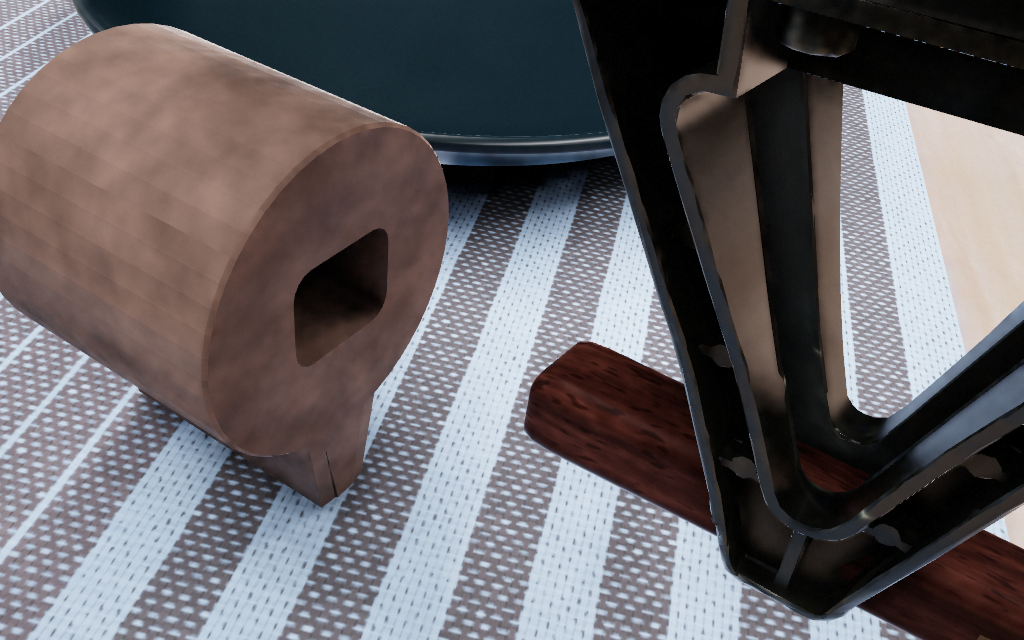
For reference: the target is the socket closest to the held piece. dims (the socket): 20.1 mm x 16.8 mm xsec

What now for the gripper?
Turn the held piece 7° counterclockwise, as seen from its tail end. Move the held piece 2.5 mm down in the image. Then guide it straight in.
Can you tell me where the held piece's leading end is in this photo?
[549, 384]
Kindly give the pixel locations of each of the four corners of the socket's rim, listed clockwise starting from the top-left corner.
[292, 282], [389, 219], [386, 309], [296, 376]
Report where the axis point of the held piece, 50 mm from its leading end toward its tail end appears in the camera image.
[924, 571]
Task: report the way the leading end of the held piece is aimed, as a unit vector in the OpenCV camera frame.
[-0.83, -0.40, 0.40]
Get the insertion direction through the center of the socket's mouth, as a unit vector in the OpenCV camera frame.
[-0.83, -0.41, 0.37]
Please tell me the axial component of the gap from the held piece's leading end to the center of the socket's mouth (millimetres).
33.3 mm
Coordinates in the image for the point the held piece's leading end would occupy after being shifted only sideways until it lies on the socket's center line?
[537, 399]
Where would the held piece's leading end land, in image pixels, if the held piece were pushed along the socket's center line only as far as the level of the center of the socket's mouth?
[356, 284]
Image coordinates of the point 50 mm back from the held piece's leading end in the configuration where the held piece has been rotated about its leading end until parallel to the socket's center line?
[921, 575]
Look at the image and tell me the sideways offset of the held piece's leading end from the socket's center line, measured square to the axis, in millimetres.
3.0 mm
